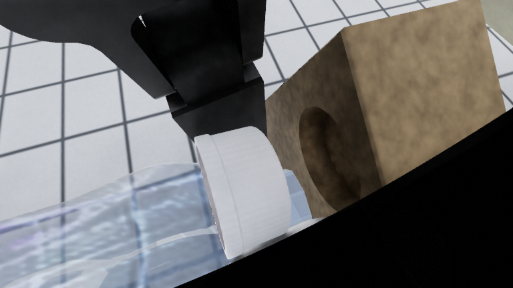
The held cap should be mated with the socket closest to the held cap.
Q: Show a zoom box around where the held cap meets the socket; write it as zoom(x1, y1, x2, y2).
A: zoom(190, 30, 420, 260)
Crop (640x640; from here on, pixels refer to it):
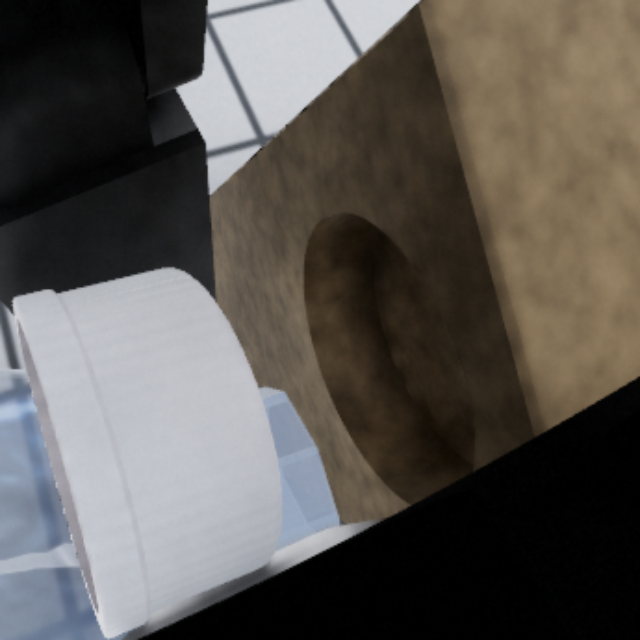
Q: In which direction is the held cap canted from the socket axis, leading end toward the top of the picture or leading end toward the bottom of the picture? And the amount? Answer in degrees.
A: Down, 1°
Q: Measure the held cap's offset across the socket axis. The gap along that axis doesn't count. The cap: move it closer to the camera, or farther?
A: Closer
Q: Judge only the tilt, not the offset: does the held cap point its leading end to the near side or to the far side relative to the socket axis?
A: Far side
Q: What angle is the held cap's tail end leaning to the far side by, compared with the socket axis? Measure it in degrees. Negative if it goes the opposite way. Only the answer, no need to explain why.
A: -8
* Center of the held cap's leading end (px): (212, 411)
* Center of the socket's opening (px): (371, 361)
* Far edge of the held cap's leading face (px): (179, 422)
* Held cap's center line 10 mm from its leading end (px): (120, 441)
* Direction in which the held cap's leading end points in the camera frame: [0.92, -0.25, 0.29]
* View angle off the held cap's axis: 73°
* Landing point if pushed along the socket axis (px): (363, 361)
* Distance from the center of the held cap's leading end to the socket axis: 1.9 mm
